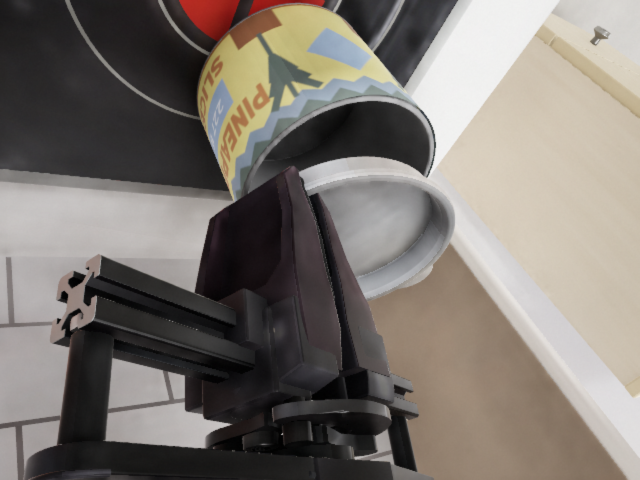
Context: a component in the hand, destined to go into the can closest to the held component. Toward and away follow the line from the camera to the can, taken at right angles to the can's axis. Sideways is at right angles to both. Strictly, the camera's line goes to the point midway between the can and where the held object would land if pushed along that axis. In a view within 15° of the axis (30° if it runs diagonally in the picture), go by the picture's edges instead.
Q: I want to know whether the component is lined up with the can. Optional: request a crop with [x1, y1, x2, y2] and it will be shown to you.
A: [140, 30, 490, 380]
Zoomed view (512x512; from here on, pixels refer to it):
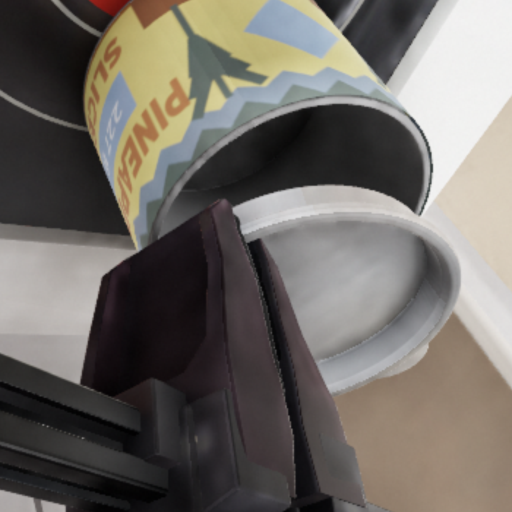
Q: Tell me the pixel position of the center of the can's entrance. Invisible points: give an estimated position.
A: (295, 229)
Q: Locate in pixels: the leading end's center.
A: (292, 288)
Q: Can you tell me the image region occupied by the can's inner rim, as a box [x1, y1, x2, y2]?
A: [157, 105, 423, 326]
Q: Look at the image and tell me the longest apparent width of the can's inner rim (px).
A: 291 px
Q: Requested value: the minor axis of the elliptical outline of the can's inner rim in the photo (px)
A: 186 px
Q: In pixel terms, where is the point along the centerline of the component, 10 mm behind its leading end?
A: (304, 328)
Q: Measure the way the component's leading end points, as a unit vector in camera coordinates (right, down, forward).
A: [-0.21, -0.79, 0.58]
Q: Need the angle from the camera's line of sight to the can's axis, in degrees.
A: 51 deg
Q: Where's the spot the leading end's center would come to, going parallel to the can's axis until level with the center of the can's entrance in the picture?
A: (275, 259)
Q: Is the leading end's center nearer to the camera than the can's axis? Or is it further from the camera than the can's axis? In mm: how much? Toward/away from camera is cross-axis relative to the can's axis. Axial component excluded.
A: Further, 5.3 mm
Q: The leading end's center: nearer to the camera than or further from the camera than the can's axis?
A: Further
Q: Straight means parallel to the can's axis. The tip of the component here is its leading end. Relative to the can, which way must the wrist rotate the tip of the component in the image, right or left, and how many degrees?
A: Left, 10 degrees
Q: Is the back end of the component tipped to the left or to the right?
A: left
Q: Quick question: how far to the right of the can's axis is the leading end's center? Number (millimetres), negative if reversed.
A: -6.7
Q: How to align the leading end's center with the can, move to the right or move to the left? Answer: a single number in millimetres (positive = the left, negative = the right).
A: -6.7
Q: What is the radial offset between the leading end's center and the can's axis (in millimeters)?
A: 8.6 mm
